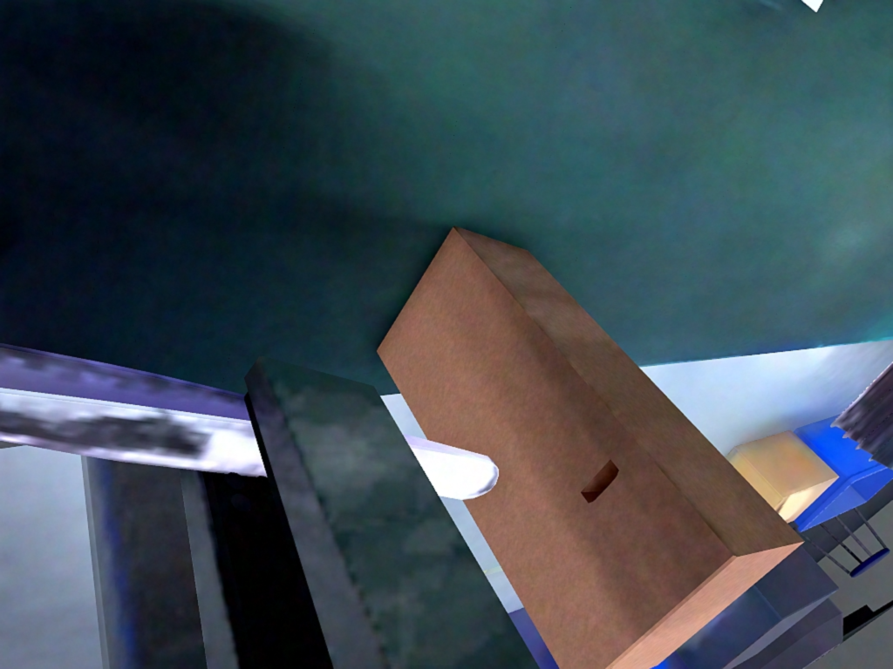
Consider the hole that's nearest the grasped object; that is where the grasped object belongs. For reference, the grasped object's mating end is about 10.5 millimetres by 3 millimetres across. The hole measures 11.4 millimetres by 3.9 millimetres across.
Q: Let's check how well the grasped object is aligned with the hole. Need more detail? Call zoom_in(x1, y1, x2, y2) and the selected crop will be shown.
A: zoom_in(360, 300, 680, 620)
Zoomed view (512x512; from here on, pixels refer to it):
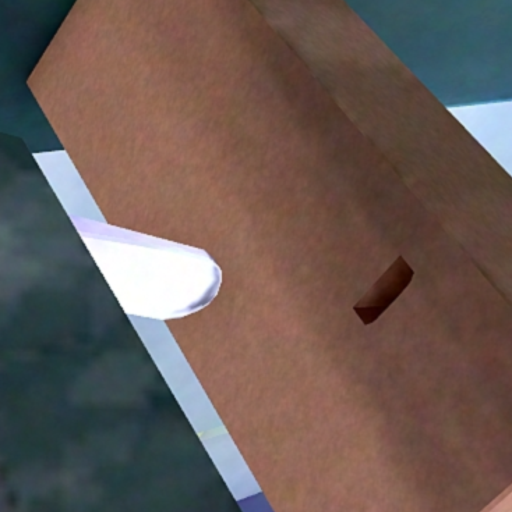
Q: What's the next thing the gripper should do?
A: Tilt the grasped object's back end 8° down in the image, pivoting on its leading end. Twist it 2° clockwise, as seen from its back end. Shift the grasped object 0.9 mm down in the image and 5.8 mm toward the camera. Then guide it straight in.
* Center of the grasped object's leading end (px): (208, 291)
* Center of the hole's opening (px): (384, 292)
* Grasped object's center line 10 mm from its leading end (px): (152, 281)
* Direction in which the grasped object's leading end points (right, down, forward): [0.72, 0.27, 0.64]
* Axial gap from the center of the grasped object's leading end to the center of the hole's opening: 29.8 mm
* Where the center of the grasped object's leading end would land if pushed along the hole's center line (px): (349, 287)
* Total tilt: 8°
